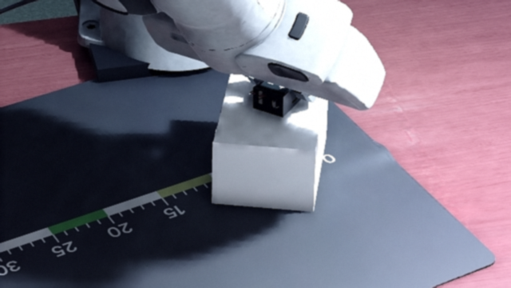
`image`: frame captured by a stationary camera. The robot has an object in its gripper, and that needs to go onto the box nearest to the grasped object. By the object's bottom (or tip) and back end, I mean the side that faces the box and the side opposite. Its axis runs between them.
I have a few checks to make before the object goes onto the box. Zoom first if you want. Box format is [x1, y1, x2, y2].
[190, 10, 410, 230]
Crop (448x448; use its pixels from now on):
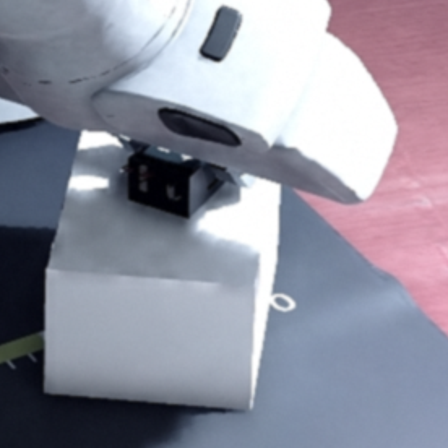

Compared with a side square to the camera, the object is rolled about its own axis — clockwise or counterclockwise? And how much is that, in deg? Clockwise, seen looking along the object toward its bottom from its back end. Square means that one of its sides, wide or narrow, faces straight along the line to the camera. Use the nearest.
29 degrees clockwise

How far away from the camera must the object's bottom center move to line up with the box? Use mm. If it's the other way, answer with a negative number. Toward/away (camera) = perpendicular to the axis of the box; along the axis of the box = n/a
-15.9

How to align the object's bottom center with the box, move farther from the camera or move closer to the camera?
Closer
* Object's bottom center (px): x=190, y=177
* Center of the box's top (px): x=166, y=202
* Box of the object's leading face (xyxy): [127, 136, 253, 219]
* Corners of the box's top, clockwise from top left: x=82, y=123, x=282, y=138, x=256, y=287, x=44, y=270
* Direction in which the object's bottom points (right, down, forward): [0.00, 0.82, 0.57]
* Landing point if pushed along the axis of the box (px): x=190, y=181
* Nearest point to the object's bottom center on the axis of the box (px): x=166, y=199
